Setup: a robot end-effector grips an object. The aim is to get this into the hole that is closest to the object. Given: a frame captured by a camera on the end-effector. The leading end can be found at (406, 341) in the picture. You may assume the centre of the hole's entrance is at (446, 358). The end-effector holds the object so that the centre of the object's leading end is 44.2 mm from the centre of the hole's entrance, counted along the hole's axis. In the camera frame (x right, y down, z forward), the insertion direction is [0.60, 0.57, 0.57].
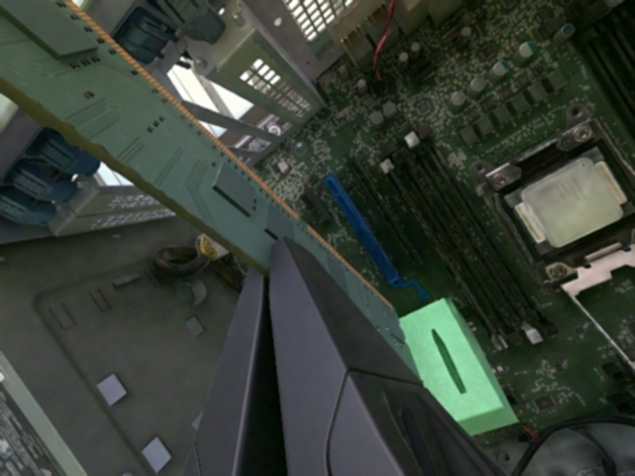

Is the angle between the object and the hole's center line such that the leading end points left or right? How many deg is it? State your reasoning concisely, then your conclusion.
Leading end at (406, 341)
50 mm back along its center line: (329, 276)
If it were straight, that would be at (331, 277)
The difference has a component of 2.3 px left
At about 3.19 px/mm, that's 2.3 / 3.19 = 0.7 mm
Its tail end leans asin(0.7 / 50) = 1° that way, so its leading end points right
=> right, 1°
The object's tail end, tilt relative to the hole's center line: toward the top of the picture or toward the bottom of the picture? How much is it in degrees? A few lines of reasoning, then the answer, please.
Leading end at (406, 341)
50 mm back along its center line: (329, 276)
If it were straight, that would be at (331, 277)
The difference has a component of 1.7 px toward the top of the picture
At about 2.85 px/mm, that's 1.7 / 2.85 = 0.6 mm
Its tail end leans asin(0.6 / 50) = 1° that way, so its leading end points toward the bottom of the picture
=> up, 1°
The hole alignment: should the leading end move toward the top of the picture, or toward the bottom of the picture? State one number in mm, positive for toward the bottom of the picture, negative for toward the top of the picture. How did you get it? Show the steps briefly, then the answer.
Leading end at (406, 341), hole at (446, 358)
Gap along the axis ≈ 44.2 mm
Pushed straight in, it lands at (445, 375)
Its miss has a component of 16.7 px toward the bottom of the picture
Scale that way ≈ 2.26 px/mm
Offset = 16.7 / 2.26 = 7.4 mm
=> -7.4
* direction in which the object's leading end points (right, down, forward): [0.61, 0.57, 0.55]
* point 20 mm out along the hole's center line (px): (431, 343)
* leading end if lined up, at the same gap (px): (409, 321)
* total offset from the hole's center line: 7.9 mm
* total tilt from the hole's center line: 1°
